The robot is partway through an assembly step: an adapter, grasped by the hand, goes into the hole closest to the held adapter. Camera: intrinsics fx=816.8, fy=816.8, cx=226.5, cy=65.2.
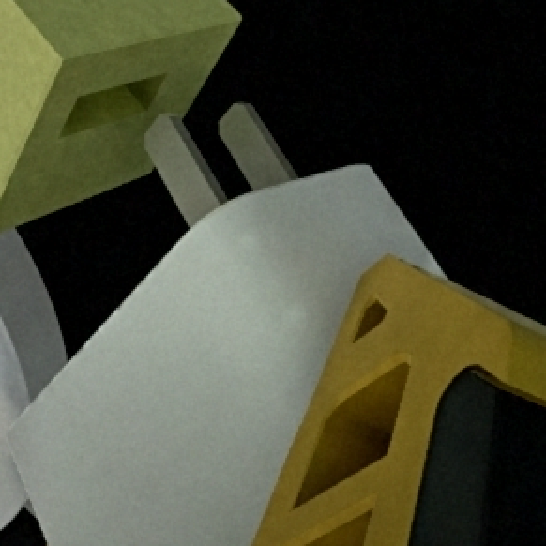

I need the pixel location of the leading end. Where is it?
(195, 117)
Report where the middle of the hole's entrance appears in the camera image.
(114, 104)
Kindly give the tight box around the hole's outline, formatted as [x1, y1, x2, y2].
[57, 72, 168, 139]
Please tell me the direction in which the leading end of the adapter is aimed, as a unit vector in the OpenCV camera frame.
[-0.49, -0.76, 0.42]
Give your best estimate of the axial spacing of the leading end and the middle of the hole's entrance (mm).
6.9 mm
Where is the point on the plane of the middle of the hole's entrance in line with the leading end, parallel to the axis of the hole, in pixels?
(162, 80)
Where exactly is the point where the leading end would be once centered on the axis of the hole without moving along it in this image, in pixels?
(148, 143)
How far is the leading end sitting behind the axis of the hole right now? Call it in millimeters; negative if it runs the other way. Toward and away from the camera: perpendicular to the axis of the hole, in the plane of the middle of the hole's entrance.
3.9
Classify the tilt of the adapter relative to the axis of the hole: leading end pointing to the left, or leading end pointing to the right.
right
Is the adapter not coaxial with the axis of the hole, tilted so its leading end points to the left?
no
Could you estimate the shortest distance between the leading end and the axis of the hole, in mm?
7.6 mm
